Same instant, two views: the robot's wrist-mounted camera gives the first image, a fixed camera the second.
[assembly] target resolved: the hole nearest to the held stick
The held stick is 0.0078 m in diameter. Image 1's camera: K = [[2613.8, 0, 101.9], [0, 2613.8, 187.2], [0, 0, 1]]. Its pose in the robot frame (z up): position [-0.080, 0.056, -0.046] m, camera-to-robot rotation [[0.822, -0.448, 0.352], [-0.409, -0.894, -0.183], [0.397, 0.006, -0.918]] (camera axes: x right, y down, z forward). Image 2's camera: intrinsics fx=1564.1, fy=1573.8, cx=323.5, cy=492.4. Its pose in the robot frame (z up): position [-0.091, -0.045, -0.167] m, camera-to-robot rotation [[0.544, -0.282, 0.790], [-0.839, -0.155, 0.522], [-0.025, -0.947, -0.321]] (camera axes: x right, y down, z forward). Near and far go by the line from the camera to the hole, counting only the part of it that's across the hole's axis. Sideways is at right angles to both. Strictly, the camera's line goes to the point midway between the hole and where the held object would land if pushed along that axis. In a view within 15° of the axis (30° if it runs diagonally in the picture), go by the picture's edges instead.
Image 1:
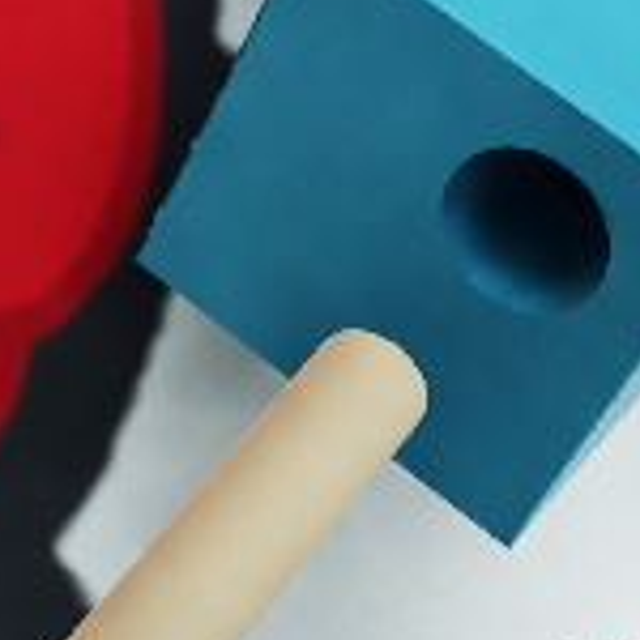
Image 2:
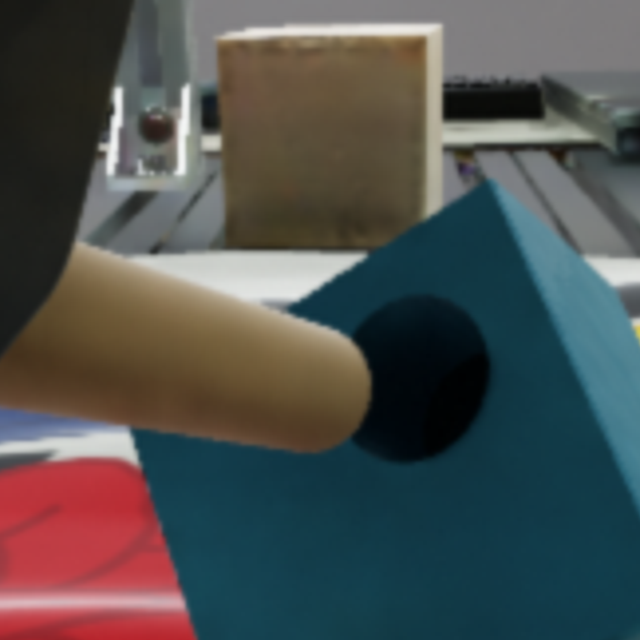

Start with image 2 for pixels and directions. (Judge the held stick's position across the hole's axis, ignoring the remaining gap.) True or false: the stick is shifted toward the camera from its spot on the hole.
True
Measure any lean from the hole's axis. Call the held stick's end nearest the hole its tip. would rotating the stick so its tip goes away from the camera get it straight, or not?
no
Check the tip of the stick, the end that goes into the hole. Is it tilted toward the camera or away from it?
Away from it
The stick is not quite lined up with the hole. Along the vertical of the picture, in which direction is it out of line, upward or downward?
Downward
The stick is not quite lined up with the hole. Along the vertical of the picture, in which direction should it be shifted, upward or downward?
Upward
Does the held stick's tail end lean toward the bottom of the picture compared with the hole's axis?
Yes
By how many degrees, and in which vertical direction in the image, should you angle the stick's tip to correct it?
4° down
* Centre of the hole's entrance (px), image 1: (524, 231)
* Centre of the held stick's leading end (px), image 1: (377, 374)
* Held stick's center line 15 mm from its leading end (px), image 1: (253, 523)
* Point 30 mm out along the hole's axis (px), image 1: (304, 443)
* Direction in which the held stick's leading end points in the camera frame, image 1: [0.56, -0.56, 0.61]
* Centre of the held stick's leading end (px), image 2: (316, 390)
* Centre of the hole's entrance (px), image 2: (410, 378)
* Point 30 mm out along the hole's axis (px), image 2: (167, 242)
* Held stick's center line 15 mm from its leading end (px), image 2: (207, 364)
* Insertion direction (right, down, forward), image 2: [0.49, 0.19, 0.85]
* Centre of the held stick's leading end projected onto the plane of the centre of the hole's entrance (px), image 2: (423, 442)
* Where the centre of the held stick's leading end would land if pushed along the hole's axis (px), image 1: (482, 273)
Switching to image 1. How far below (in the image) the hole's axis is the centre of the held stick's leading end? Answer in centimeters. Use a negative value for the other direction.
+0.01
